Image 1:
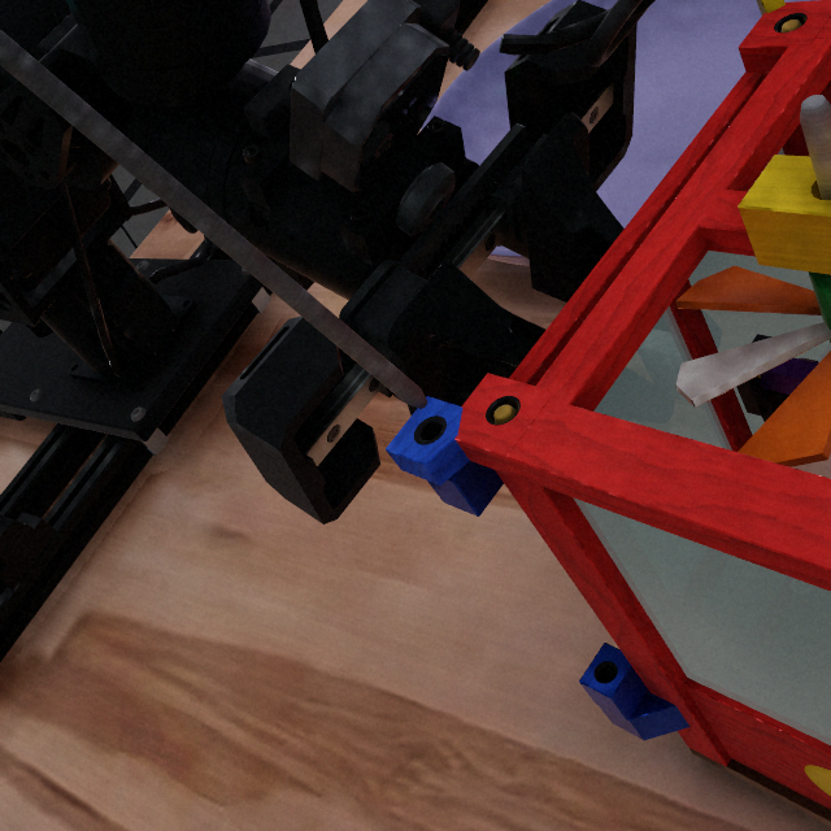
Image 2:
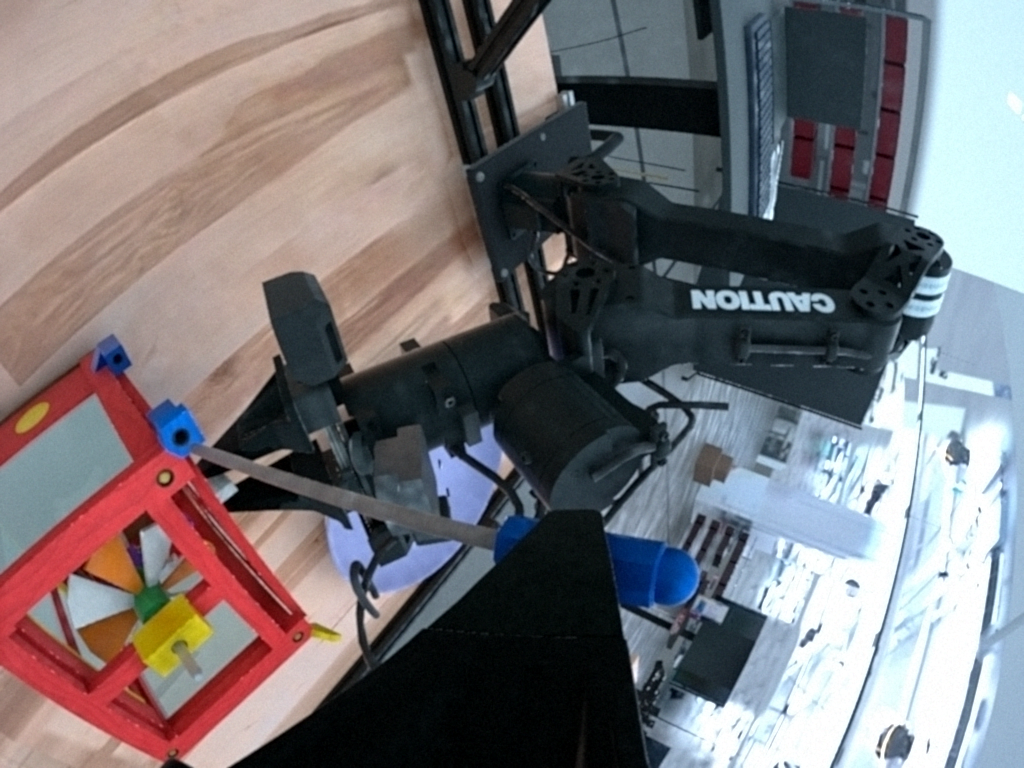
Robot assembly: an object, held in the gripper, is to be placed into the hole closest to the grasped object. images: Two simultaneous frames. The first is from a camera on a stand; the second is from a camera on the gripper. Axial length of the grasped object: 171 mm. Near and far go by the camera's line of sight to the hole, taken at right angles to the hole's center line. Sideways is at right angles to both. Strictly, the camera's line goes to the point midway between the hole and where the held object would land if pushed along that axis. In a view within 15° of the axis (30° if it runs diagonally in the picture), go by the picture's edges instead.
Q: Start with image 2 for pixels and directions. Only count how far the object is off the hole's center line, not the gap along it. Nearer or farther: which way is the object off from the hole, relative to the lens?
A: Farther

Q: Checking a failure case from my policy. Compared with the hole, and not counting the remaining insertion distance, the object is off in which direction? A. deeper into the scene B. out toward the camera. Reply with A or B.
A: A

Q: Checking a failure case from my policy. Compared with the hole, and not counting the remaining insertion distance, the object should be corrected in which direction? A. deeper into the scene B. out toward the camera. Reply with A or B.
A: B

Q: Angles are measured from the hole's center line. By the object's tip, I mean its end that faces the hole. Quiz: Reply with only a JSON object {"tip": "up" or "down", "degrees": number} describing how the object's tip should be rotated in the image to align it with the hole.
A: {"tip": "up", "degrees": 13}

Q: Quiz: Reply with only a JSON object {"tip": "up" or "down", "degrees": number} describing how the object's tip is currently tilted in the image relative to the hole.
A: {"tip": "down", "degrees": 13}
